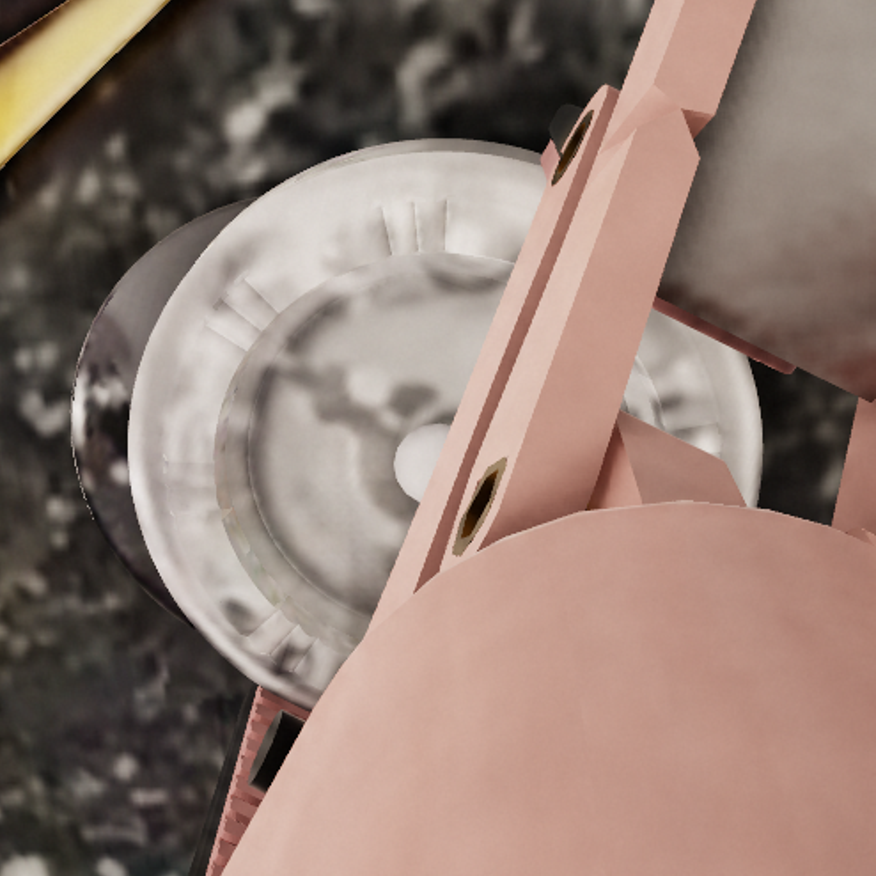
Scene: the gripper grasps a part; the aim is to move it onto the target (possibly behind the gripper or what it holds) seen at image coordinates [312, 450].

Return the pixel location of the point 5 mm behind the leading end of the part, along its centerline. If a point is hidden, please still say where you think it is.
[438, 448]
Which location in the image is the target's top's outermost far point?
[255, 662]
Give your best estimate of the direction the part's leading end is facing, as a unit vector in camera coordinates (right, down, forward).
[0.09, -0.30, 0.95]
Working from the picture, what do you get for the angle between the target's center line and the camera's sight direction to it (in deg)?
23 degrees
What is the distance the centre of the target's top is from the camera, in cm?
18.8 cm
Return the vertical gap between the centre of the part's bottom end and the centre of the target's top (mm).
5 mm
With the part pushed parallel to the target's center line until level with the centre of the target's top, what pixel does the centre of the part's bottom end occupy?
[440, 422]
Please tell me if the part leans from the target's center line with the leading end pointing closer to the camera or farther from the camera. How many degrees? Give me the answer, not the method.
farther, 1 degree
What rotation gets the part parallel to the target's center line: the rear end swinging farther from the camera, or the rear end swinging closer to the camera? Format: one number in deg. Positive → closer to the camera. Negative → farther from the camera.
-1
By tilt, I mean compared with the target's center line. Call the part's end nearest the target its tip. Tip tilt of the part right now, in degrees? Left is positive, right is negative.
+3°
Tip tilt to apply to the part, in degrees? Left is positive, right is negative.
-3°
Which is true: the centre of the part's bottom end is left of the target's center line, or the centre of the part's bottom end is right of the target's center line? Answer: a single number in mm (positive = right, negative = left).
+16
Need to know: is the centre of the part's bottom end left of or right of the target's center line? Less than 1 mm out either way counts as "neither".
right
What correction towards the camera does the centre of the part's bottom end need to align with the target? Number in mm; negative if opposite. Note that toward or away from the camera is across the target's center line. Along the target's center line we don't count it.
-9
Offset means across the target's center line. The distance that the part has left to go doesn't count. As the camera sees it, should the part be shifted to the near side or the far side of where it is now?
the far side
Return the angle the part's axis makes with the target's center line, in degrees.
3 degrees
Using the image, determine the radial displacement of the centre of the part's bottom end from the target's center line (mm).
18 mm
